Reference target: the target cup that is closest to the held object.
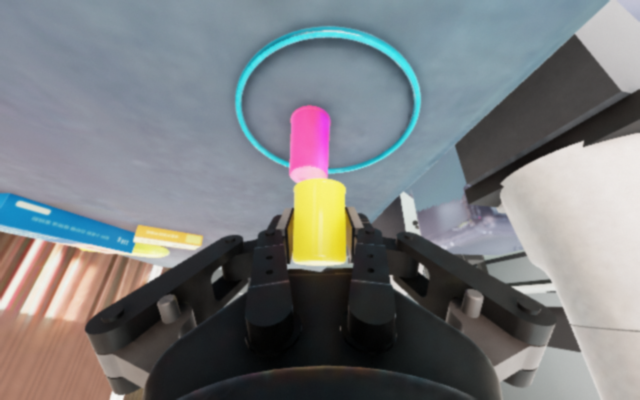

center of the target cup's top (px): (308, 177)
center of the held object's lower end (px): (319, 189)
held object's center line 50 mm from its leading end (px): (319, 261)
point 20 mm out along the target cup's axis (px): (307, 202)
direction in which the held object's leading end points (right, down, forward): [0.00, -0.93, 0.36]
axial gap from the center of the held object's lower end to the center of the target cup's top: 9.4 mm
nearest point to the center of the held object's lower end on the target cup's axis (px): (308, 188)
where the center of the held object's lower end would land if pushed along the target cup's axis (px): (319, 178)
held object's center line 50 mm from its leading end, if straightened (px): (318, 260)

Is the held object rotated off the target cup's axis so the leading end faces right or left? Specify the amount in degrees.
left, 1°

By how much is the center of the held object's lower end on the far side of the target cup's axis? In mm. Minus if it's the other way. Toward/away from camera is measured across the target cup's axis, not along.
1.3
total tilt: 4°
